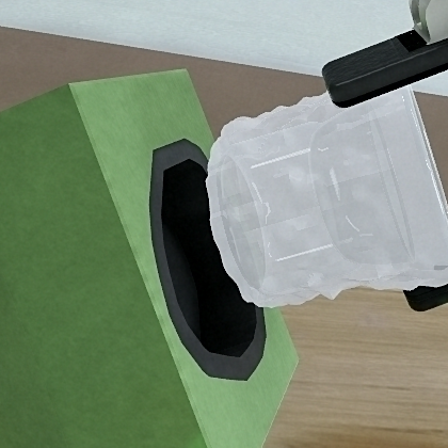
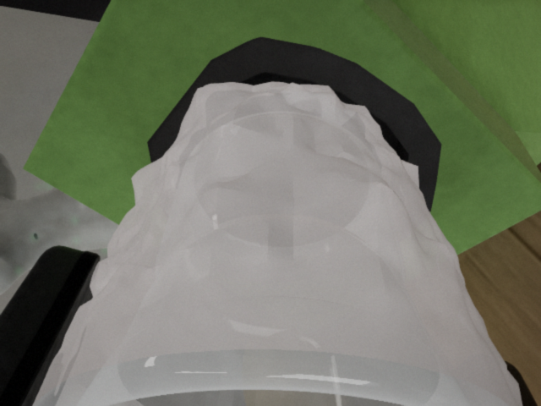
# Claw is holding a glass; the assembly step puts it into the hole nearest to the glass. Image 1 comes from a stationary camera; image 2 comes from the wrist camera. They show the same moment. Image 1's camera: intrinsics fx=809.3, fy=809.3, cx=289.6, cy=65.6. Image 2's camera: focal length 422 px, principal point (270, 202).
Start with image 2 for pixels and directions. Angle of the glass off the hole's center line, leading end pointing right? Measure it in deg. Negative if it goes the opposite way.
-5

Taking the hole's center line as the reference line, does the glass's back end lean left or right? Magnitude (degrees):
5° right

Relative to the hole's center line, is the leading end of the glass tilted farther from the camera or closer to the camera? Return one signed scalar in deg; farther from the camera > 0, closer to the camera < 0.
-1

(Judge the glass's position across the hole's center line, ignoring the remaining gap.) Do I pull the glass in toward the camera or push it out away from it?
Push it out away from the camera, 8.5 mm.

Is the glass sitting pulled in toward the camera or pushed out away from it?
Pulled in toward the camera, 8.5 mm.

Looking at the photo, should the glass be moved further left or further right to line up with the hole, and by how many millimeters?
Further right, 3.0 mm

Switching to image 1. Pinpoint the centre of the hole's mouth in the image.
(209, 256)

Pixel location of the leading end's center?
(236, 216)

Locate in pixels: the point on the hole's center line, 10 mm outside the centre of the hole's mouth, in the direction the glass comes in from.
(242, 244)

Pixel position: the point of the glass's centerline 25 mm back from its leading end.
(322, 192)

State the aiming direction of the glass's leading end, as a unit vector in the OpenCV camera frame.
[-0.95, 0.29, 0.16]

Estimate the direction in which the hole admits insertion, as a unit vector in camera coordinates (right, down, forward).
[-0.91, 0.36, 0.18]

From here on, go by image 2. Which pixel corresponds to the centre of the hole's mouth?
(281, 192)

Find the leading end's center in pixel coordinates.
(269, 188)

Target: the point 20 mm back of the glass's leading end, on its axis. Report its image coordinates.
(265, 258)

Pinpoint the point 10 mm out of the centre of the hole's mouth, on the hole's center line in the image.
(277, 219)

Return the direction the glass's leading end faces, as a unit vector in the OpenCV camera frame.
[0.03, -0.68, 0.73]

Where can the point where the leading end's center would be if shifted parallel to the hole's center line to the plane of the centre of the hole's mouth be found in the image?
(273, 163)

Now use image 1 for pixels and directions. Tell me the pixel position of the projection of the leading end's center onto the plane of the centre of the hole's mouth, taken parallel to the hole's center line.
(206, 227)
